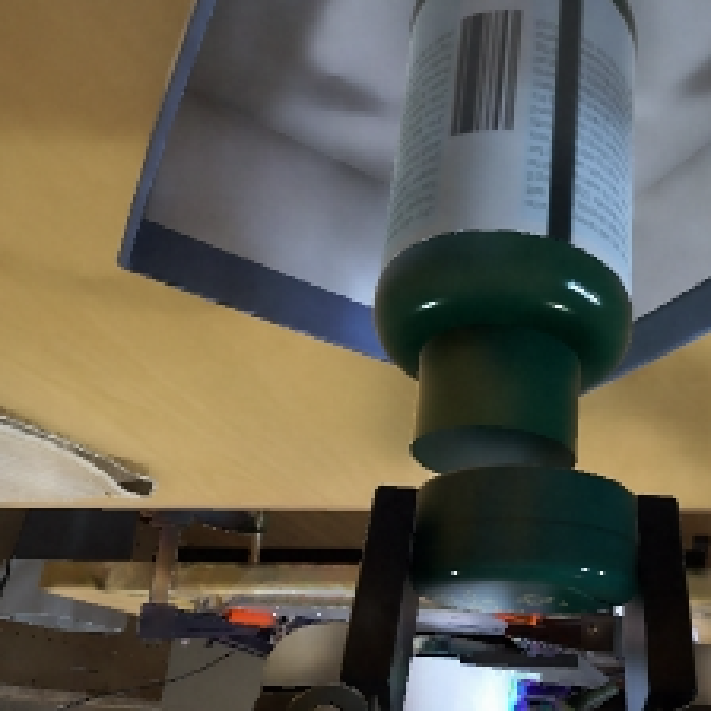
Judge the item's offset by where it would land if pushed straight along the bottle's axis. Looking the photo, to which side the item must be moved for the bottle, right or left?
Left
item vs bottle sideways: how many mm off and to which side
6.7 mm, right
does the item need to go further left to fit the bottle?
yes
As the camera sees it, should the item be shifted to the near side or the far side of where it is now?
the far side
